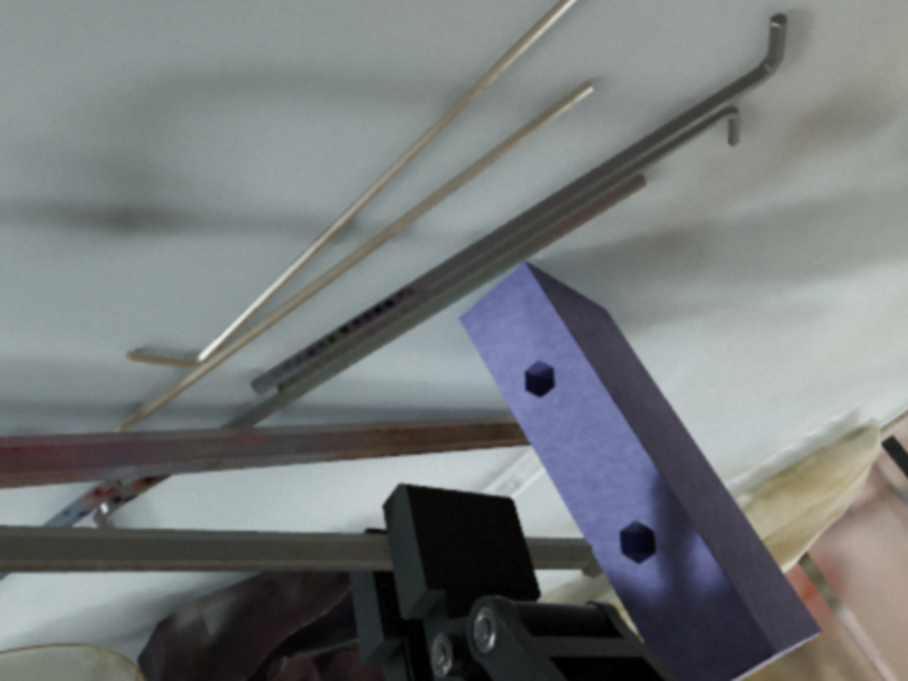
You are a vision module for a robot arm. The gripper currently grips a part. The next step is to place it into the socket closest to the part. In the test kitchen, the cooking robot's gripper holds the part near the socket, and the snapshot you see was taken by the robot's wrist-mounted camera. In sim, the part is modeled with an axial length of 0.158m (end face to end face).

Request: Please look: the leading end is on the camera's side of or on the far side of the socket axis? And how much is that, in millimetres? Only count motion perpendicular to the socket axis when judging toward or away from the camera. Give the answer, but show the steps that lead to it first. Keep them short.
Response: Leading end at (585, 553), socket at (637, 542)
Gap along the axis ≈ 25.1 mm
Pushed straight in, it lands at (639, 552)
Its miss has a component of 1.3 px towards the camera
Scale that way ≈ 4.82 px/mm
Offset = 1.3 / 4.82 = 0.3 mm
Final answer: camera's side, 0.3 mm
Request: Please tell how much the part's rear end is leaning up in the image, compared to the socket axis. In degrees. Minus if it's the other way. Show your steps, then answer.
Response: Leading end at (585, 553)
50 mm back along its center line: (304, 551)
If it were straight, that would be at (408, 557)
The difference has a component of 4.9 px up in the image
At about 8.06 px/mm, that's 4.9 / 8.06 = 0.6 mm
Its rear end leans asin(0.6 / 50) = 1° that way, so its leading end points down in the image
Final answer: 1
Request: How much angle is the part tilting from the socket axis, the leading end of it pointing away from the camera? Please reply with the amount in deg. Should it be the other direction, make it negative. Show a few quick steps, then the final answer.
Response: If it were straight, the part would be seen about 25° from end-on
It's seen about 49° from end-on
Its rear end leans 49 - 25 = 24° away from the camera, so its leading end points towards the camera
Final answer: -24
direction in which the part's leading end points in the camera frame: [0.80, 0.13, 0.58]
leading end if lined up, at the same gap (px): (583, 541)
